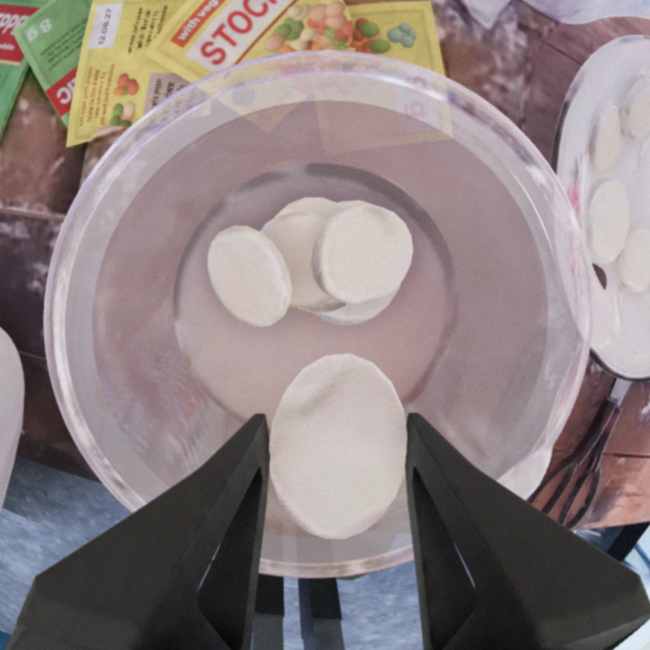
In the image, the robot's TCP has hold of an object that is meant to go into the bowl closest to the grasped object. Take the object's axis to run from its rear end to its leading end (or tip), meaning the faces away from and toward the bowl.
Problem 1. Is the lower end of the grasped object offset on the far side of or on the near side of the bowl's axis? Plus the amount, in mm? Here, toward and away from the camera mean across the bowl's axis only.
far side, 21.0 mm
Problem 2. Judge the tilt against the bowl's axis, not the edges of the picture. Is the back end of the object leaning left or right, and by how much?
Left, 10°
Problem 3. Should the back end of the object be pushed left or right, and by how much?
Right, 10°
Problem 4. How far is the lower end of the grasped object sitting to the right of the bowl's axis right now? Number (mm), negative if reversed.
-4.9
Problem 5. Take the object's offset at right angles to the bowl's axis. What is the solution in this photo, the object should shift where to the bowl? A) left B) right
B
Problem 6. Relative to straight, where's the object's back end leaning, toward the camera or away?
It's leaning toward the camera.
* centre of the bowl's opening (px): (337, 378)
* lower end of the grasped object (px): (337, 452)
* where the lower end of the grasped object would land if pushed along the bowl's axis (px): (335, 442)
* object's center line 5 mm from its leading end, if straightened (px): (339, 462)
